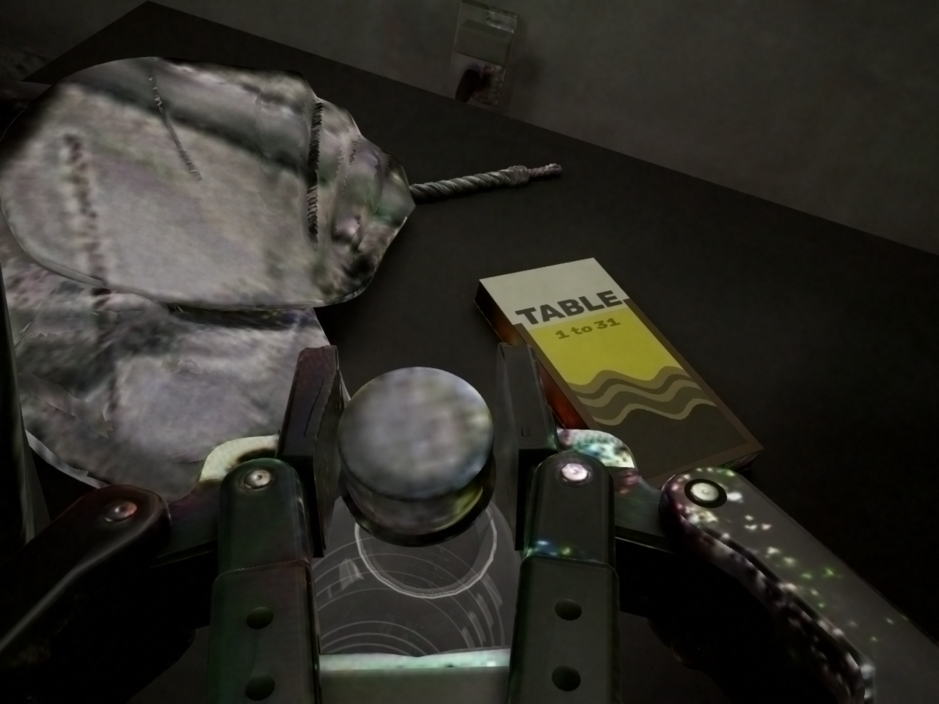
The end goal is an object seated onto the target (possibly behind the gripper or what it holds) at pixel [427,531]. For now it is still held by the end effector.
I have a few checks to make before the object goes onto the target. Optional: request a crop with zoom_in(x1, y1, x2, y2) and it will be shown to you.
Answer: zoom_in(220, 284, 640, 704)
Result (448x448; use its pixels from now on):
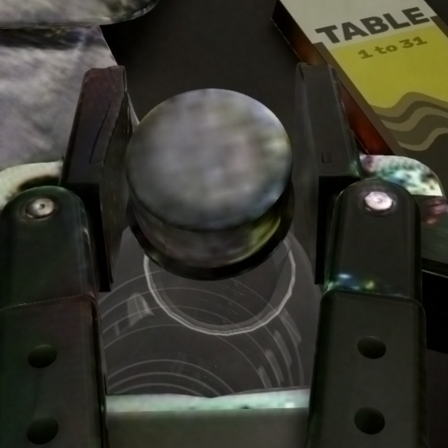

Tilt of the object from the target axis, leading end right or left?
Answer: Right

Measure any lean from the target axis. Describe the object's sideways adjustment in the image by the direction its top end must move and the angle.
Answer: Right, 8°

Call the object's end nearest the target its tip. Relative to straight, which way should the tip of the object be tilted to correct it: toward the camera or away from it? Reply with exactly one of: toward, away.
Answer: toward

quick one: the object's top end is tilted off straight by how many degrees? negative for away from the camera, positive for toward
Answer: +11°
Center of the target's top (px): (221, 264)
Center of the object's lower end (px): (211, 202)
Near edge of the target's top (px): (201, 341)
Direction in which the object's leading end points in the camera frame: [-0.02, 0.59, 0.80]

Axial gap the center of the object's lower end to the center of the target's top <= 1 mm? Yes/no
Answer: No
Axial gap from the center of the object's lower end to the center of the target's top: 24.4 mm
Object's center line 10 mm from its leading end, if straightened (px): (219, 170)
